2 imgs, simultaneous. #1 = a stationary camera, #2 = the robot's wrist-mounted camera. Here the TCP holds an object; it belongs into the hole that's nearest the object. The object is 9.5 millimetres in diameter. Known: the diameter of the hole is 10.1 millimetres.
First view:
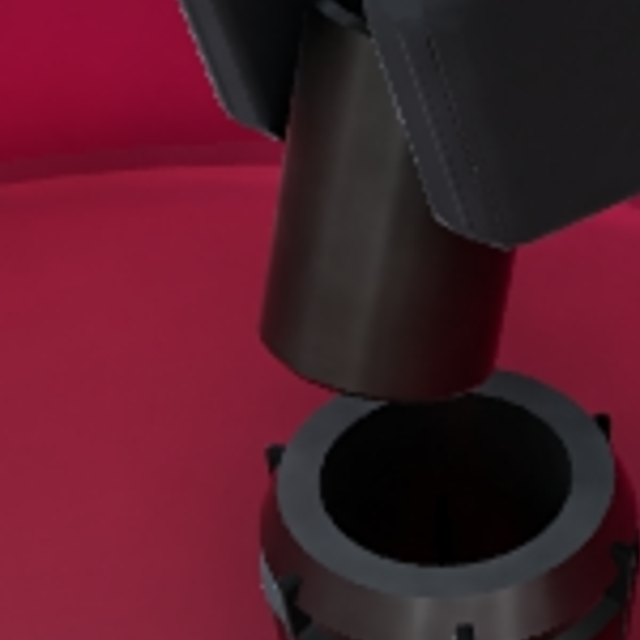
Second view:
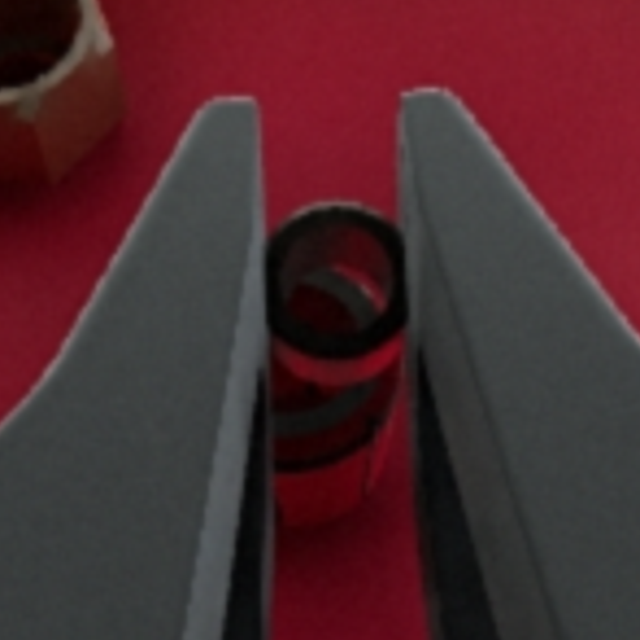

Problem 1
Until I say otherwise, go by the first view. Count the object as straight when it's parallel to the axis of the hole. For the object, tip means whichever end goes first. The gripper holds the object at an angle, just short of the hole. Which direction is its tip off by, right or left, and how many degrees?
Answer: Left, 12 degrees
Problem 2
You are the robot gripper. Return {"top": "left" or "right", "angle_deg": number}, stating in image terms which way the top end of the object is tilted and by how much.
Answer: {"top": "right", "angle_deg": 12}
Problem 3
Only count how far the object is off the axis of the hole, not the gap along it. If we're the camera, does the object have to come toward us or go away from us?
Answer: toward us
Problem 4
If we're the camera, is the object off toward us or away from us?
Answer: away from us
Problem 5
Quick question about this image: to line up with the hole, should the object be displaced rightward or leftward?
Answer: It should be displaced rightward.
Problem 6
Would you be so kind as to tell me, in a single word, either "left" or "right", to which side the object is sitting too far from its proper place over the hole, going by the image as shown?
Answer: left
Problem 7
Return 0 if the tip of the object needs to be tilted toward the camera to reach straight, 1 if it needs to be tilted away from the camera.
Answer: 1
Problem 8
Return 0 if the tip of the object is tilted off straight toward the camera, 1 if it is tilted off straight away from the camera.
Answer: 0
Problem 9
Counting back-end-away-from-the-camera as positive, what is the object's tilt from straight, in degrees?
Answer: 16 degrees
